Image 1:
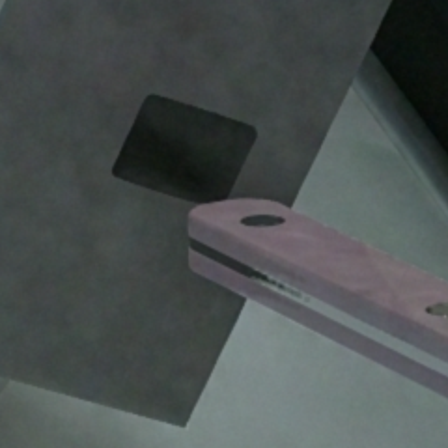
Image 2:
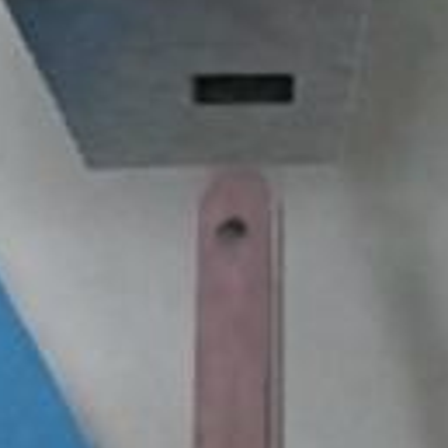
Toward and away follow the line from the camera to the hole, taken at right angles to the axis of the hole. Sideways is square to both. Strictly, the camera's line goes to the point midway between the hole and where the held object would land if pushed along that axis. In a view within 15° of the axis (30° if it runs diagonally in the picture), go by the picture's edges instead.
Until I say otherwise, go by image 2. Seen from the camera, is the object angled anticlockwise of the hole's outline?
Yes
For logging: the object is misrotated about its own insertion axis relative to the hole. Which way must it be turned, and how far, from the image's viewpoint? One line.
clockwise 23 degrees
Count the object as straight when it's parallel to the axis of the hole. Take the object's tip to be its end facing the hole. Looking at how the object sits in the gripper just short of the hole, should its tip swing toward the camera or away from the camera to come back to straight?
Its tip should swing 12° toward the camera.
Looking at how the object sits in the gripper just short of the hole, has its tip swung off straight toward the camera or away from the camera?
Its tip has swung 12° away from the camera.
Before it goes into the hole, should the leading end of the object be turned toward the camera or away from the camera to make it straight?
toward
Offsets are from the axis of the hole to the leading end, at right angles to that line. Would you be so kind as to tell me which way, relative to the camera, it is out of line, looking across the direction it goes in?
Away from the camera
